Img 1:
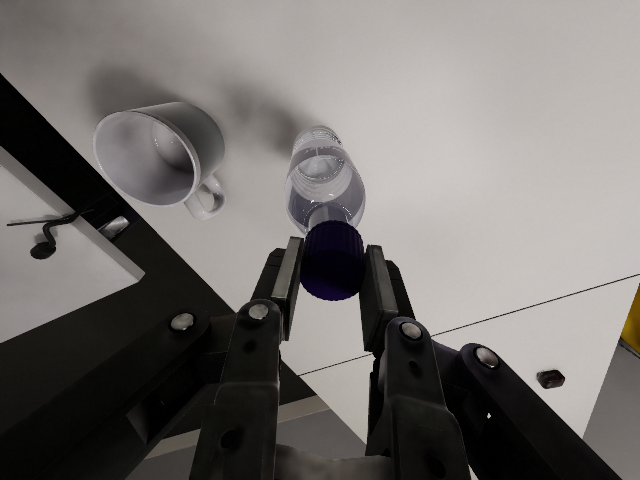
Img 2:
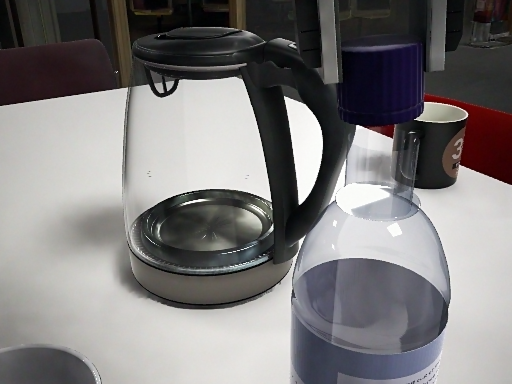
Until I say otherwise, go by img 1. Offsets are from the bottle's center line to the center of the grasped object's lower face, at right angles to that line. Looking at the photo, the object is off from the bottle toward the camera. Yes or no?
Yes
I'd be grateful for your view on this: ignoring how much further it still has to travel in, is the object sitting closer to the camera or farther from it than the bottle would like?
closer
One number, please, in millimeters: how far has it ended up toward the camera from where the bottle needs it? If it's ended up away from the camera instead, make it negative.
+6 mm
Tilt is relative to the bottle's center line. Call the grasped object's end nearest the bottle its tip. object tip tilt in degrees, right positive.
6
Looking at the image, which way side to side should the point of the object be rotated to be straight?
Left
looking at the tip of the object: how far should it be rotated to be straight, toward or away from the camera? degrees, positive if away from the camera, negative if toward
-2°
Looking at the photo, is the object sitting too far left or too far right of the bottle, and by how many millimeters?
Too far right, 1 mm
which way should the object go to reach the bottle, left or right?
left
